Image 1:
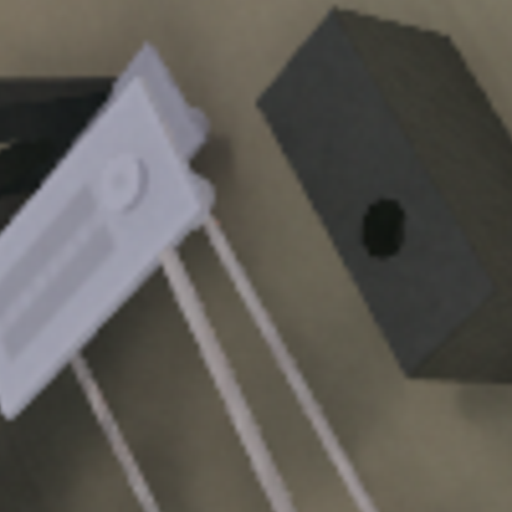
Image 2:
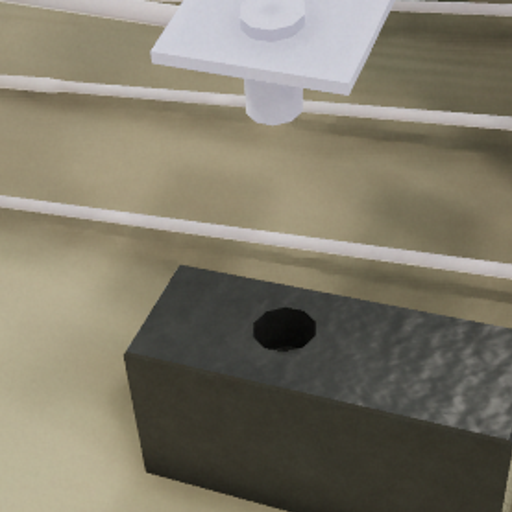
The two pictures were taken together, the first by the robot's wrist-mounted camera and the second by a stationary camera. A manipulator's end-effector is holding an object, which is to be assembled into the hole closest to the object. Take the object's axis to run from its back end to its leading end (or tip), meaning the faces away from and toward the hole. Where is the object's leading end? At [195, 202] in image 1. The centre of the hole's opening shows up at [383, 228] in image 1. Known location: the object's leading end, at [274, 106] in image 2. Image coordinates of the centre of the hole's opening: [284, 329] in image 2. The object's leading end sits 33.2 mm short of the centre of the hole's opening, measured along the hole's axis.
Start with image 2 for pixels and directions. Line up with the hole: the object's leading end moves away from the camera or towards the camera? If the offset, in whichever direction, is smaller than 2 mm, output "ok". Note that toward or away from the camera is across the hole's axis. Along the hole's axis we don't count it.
ok
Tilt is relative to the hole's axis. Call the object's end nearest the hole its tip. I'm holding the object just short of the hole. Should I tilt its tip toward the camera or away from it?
Toward the camera.
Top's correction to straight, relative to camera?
6° away from the camera.
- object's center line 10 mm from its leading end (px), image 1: [132, 185]
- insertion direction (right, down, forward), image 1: [0.71, -0.01, 0.71]
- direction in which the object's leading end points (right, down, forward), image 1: [0.67, 0.09, 0.73]
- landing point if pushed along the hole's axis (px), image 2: [284, 331]
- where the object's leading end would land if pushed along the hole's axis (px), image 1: [384, 226]
